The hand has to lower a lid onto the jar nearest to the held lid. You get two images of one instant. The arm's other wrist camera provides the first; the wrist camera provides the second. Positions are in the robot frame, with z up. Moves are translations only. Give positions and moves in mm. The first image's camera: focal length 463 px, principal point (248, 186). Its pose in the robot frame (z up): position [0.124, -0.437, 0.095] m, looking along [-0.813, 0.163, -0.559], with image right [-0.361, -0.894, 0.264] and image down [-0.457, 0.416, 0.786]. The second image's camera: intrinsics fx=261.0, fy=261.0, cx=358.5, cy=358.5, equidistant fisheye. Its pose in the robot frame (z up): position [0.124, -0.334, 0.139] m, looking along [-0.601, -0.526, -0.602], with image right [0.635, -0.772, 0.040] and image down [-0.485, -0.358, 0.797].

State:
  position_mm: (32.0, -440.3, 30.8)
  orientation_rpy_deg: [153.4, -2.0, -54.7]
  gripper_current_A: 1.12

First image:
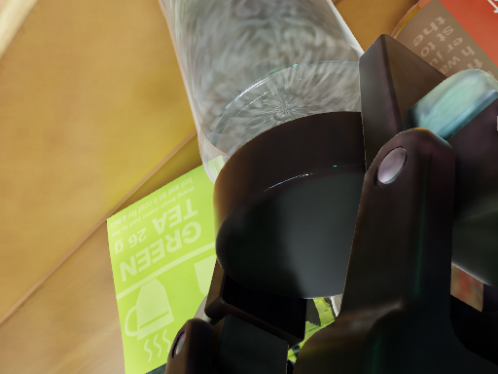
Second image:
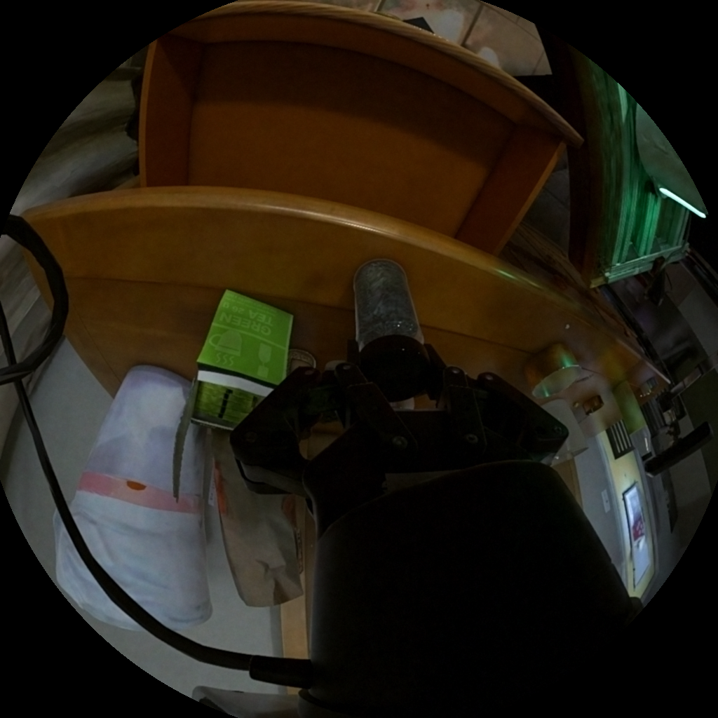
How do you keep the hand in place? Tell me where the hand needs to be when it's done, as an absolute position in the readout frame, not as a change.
(32.0, -440.3, 30.8)

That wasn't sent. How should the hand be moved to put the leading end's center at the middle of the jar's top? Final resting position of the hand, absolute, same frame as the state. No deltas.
(32.1, -440.7, 17.6)
